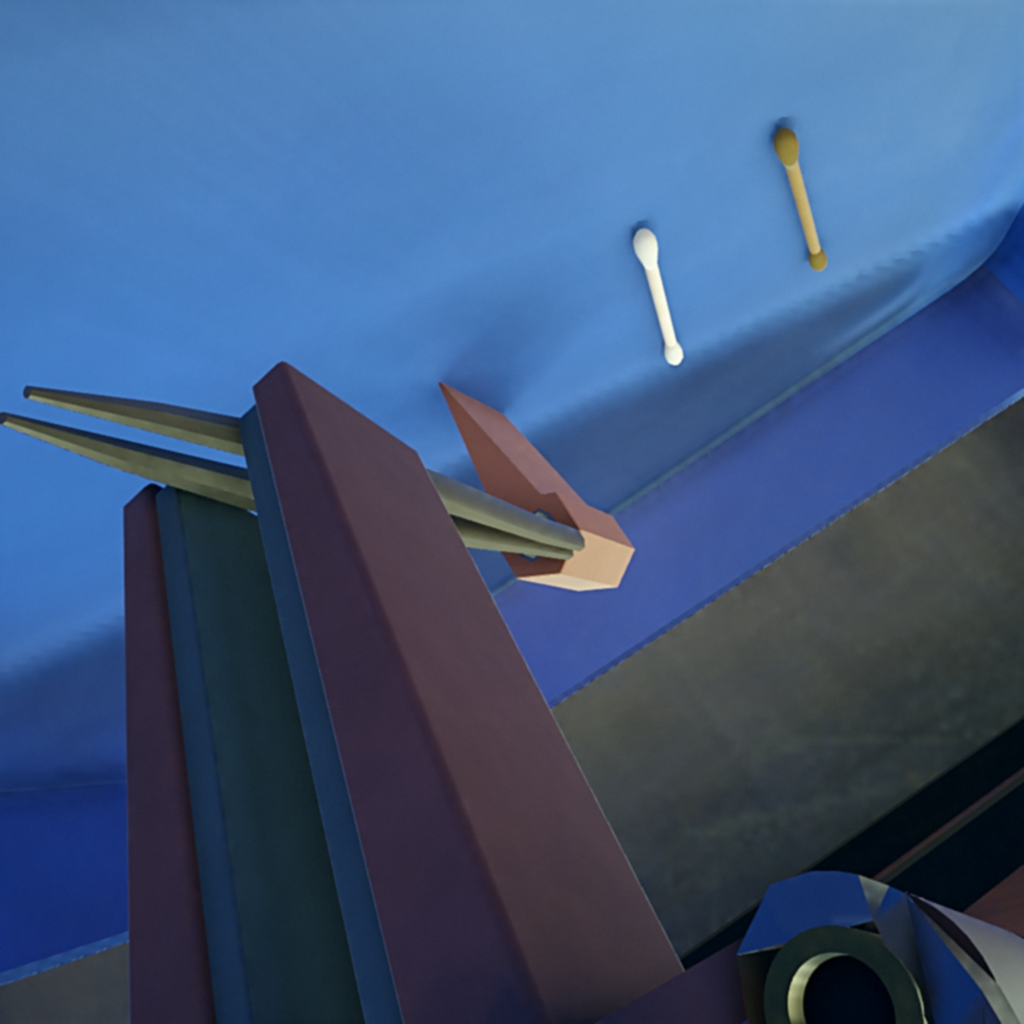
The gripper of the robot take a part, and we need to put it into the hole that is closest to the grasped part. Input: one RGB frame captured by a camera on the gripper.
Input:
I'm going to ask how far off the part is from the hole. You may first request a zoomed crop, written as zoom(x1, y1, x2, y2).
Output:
zoom(470, 440, 680, 650)
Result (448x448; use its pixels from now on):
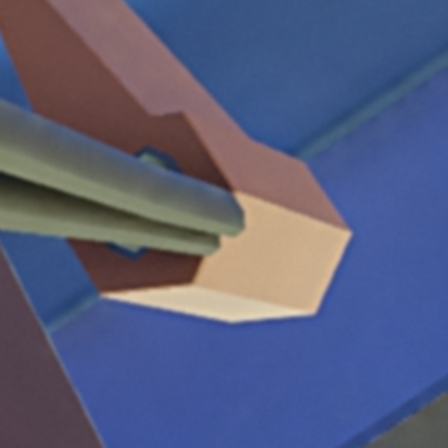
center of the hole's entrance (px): (140, 202)
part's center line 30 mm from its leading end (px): (71, 186)
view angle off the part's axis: 21.8 degrees
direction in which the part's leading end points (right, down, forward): [0.42, 0.12, 0.90]
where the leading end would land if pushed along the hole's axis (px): (220, 223)
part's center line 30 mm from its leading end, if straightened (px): (70, 176)
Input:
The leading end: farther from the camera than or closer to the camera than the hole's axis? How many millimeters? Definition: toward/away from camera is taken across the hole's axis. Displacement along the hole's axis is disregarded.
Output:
closer, 8.2 mm
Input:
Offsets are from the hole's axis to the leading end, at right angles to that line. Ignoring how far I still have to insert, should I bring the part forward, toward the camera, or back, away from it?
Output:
I should bring it back.
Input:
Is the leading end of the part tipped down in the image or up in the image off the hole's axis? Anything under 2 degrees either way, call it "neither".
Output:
neither
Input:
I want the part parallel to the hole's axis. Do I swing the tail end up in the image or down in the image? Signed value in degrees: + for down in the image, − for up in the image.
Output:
-1.4
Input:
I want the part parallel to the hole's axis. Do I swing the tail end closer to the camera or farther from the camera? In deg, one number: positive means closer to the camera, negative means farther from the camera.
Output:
-0.7
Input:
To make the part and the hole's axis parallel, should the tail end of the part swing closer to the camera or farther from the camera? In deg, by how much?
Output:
farther, 0.7 degrees
